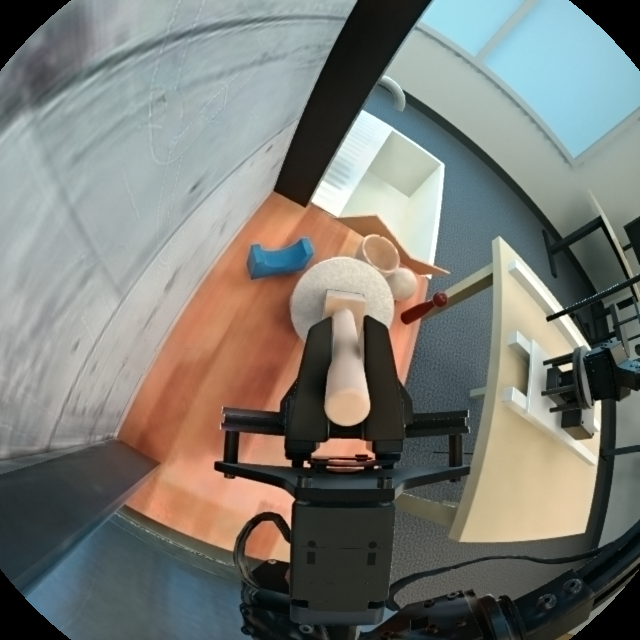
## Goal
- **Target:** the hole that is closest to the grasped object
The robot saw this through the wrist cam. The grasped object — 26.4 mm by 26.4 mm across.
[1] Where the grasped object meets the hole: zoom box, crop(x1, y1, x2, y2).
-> crop(280, 260, 380, 360)
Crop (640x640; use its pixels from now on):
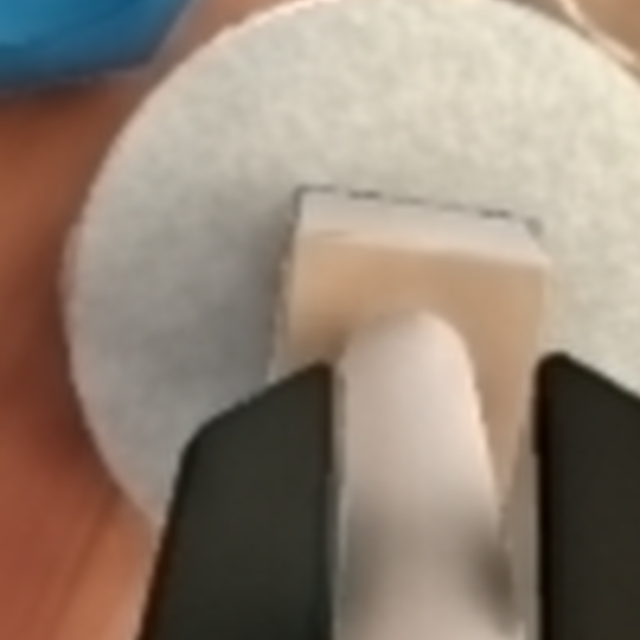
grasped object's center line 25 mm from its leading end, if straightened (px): (404, 359)
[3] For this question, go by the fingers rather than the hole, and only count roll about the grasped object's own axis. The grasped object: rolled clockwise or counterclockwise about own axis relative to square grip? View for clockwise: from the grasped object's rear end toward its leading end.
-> clockwise
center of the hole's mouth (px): (401, 322)
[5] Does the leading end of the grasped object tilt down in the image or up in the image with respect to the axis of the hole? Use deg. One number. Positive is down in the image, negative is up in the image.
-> 1
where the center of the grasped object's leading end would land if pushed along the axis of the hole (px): (396, 309)
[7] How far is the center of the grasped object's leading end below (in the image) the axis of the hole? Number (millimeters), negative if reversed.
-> -2
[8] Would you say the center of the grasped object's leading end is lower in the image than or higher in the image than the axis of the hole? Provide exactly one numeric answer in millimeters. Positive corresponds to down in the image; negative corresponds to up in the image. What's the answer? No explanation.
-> -2
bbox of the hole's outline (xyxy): [261, 183, 543, 458]
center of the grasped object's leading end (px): (397, 311)
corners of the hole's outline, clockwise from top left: (295, 183), (543, 219), (503, 458), (261, 424)
